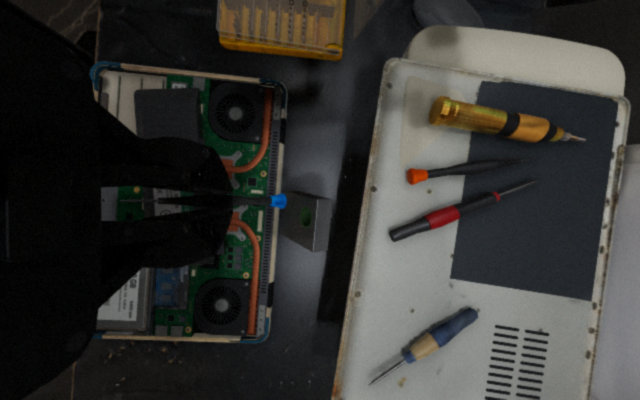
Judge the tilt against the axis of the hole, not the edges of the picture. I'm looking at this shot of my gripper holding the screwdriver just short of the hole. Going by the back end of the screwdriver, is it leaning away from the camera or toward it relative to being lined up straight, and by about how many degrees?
Away from the camera, 3.1°

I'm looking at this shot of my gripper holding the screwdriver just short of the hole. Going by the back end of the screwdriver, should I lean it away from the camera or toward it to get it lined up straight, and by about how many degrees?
Toward the camera, 3.1°

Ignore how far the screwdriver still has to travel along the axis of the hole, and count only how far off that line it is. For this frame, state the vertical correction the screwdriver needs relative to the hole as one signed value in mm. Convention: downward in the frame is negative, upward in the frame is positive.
-17 mm

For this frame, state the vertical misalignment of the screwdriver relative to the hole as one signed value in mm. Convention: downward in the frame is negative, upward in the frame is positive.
+17 mm
